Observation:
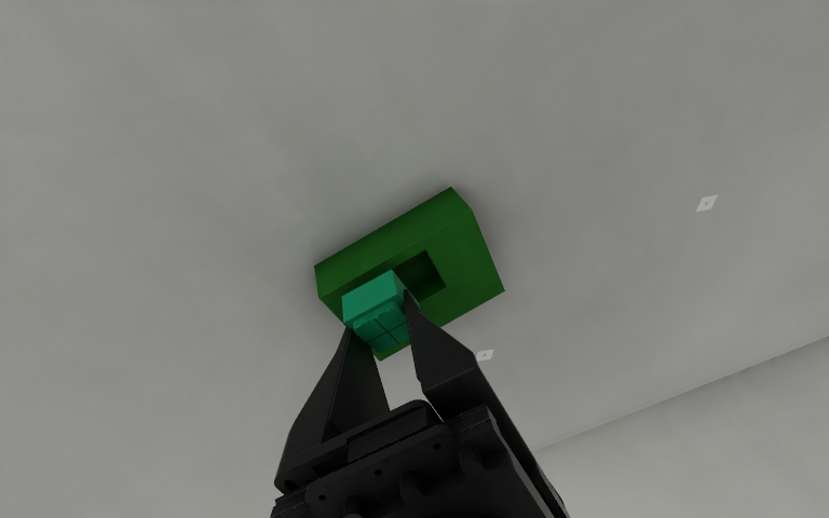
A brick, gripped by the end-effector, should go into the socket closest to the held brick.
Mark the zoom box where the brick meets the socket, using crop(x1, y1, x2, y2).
crop(240, 240, 470, 470)
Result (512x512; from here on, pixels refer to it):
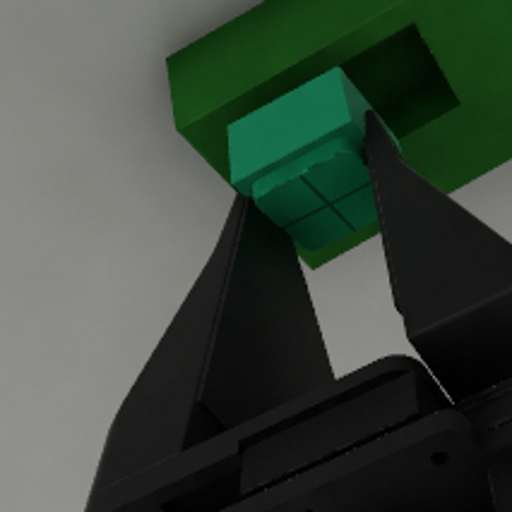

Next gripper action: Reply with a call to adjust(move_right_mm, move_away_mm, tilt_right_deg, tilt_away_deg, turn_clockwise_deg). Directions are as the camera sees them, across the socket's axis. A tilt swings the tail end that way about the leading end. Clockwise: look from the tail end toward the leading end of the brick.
adjust(20.0, 7.6, 6, -1, 3)

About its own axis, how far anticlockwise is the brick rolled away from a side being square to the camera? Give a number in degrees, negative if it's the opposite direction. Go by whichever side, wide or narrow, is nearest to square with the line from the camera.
23
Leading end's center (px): (315, 132)
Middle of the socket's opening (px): (383, 96)
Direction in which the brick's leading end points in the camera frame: [-0.20, -0.61, 0.76]
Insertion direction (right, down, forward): [-0.29, -0.56, 0.77]
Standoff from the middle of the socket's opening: 11 mm
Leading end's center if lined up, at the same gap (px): (395, 122)
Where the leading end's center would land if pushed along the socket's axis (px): (306, 105)
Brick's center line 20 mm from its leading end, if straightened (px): (334, 187)
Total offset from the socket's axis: 21 mm
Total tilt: 6°
